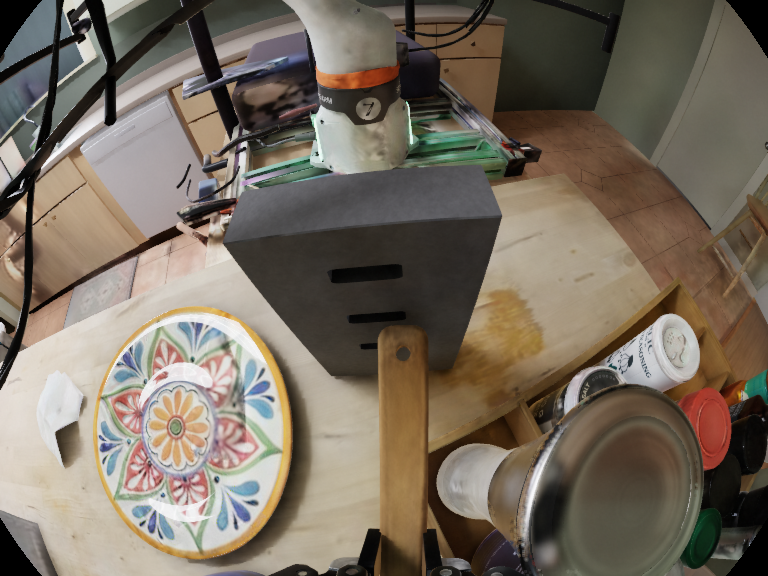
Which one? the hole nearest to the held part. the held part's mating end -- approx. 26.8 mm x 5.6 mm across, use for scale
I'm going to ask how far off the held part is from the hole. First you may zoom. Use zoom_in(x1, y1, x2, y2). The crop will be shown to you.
zoom_in(310, 230, 570, 490)
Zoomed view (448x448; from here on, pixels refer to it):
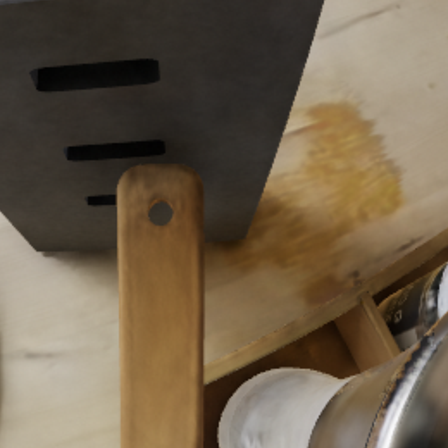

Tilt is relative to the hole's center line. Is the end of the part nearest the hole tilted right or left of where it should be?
right

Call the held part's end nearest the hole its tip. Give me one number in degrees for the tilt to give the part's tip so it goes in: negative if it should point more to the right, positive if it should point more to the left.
+3°

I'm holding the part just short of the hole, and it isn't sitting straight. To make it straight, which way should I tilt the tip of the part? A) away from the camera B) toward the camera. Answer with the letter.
A

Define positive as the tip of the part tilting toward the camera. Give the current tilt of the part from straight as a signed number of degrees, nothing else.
8
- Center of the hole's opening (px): x=114, y=151
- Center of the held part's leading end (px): x=159, y=166
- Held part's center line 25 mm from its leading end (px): x=160, y=245
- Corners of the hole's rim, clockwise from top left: x=61, y=146, x=164, y=139, x=165, y=155, x=68, y=161
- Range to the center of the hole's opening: 17.1 cm
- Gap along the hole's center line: 6.4 mm
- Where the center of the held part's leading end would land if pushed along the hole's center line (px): x=158, y=148
